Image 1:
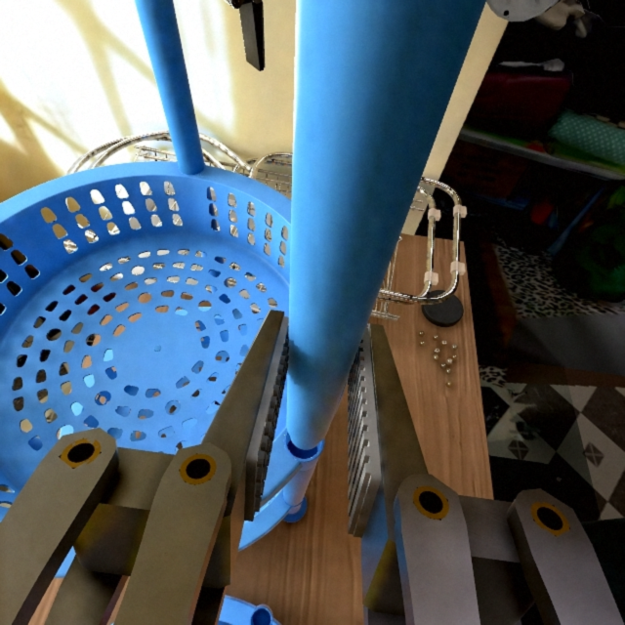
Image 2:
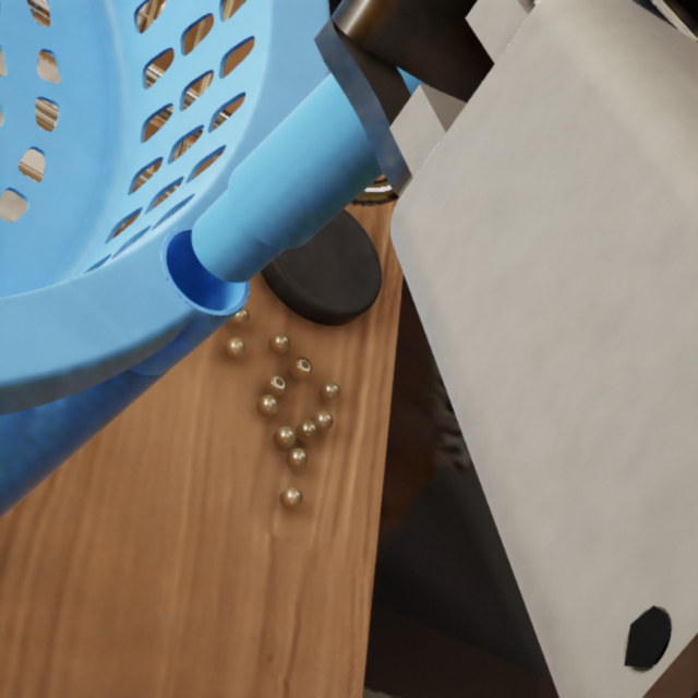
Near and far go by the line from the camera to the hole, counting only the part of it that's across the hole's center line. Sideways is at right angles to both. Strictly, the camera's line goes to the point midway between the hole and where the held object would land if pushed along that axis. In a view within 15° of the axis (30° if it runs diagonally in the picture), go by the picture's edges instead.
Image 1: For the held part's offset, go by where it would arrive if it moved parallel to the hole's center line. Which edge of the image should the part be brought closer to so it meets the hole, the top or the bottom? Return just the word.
bottom

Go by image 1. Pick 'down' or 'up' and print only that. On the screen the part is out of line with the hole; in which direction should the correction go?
down

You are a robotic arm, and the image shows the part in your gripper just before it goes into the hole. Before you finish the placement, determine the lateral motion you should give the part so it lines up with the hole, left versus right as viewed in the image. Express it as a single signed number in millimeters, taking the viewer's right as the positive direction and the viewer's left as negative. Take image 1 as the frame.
-0.6 mm
